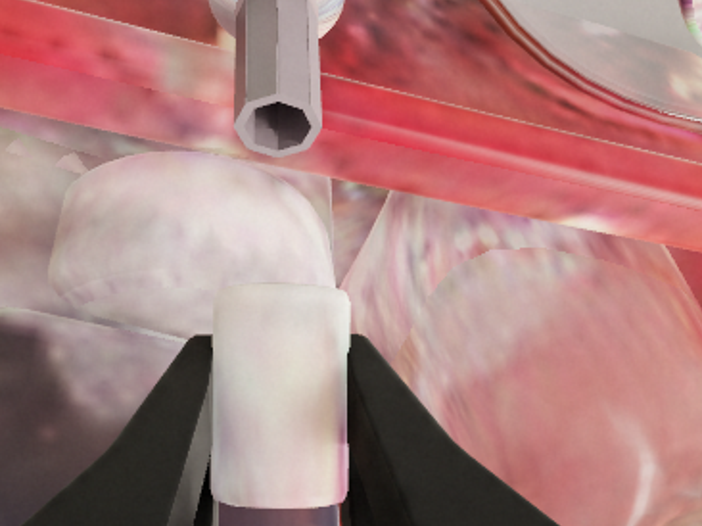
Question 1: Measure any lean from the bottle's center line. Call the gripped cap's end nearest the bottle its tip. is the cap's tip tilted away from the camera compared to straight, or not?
no

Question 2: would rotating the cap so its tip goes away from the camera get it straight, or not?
yes

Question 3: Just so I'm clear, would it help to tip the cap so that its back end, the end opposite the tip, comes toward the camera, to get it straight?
Yes

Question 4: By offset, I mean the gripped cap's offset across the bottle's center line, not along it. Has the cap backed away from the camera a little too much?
No

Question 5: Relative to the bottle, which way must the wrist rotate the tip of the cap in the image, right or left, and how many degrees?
Left, 2 degrees

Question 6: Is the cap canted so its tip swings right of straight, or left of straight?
Right

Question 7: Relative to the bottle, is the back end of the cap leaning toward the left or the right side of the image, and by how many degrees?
Toward the left side, 2 degrees
